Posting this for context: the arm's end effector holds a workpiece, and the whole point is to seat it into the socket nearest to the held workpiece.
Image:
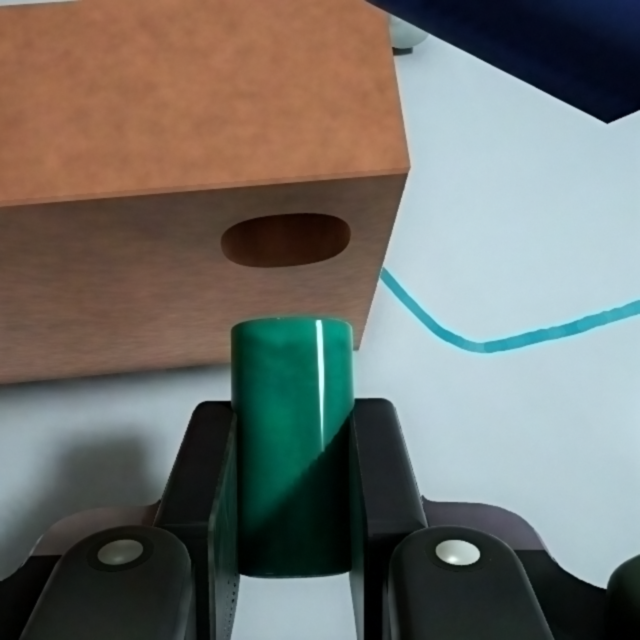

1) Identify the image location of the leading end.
(291, 329)
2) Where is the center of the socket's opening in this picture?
(286, 242)
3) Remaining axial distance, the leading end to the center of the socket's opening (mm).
11.2 mm
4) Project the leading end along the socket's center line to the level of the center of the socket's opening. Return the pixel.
(285, 260)
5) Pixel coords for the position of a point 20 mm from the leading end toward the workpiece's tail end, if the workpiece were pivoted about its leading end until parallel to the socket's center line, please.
(304, 461)
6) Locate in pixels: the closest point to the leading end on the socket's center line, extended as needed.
(293, 315)
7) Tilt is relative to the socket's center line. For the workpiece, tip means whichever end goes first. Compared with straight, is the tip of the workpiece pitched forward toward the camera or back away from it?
The tip is pitched forward toward the camera.
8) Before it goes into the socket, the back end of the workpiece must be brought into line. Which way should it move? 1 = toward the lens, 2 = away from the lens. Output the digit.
1
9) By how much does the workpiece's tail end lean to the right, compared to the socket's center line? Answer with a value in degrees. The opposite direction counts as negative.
-4.3
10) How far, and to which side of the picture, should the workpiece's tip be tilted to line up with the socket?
4.3° to the left
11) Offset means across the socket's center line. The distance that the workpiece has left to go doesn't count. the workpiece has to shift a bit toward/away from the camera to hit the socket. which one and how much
toward, 7.1 mm
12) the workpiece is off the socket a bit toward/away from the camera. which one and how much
away, 7.1 mm
